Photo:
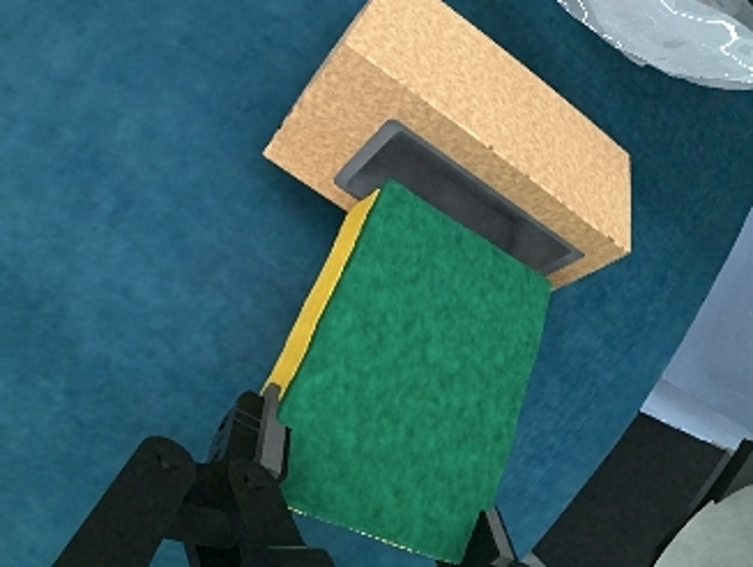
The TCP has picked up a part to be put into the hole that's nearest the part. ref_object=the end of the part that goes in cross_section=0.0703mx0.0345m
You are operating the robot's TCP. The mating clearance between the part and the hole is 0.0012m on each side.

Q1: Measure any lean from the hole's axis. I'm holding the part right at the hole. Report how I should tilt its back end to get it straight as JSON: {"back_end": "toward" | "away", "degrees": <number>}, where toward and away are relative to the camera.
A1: {"back_end": "toward", "degrees": 6}

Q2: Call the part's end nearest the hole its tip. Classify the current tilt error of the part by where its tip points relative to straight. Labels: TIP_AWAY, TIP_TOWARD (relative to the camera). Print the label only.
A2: TIP_TOWARD

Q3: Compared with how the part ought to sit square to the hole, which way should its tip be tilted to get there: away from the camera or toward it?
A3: Away from the camera

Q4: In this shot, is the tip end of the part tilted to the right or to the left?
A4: It's tilted to the right.

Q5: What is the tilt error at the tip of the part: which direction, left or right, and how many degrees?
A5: Right, 3°

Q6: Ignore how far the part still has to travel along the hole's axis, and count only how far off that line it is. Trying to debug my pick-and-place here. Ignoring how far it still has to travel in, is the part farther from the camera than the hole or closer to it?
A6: Farther

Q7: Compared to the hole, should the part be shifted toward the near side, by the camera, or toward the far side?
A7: Toward the near side, 11.6 mm.

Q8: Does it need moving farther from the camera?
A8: No.
